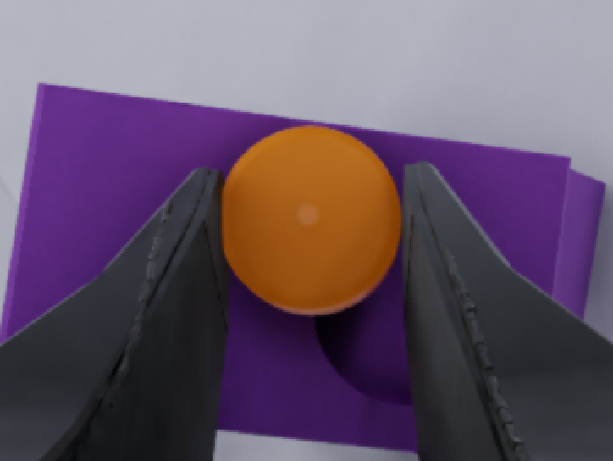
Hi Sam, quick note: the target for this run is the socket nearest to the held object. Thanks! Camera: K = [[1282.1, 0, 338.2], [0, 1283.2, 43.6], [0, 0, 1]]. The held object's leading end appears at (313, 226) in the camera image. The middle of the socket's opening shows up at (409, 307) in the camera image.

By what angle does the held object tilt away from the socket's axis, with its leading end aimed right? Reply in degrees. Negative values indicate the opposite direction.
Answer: +8

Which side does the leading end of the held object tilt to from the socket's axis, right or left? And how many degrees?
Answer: Right, 8°

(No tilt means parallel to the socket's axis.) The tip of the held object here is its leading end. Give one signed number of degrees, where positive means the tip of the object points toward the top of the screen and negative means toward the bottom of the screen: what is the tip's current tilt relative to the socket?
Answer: -11

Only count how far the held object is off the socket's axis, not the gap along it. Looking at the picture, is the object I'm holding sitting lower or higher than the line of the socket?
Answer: higher
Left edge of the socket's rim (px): (313, 308)
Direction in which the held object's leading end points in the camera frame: [0.03, 0.25, 0.97]
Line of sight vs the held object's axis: 7°

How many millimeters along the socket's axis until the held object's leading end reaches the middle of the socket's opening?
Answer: Hard to tell from nearly end-on: roughly 0 to 17 mm. A look from the side would help.
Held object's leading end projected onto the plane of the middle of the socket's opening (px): (311, 224)
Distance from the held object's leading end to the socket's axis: 16 mm
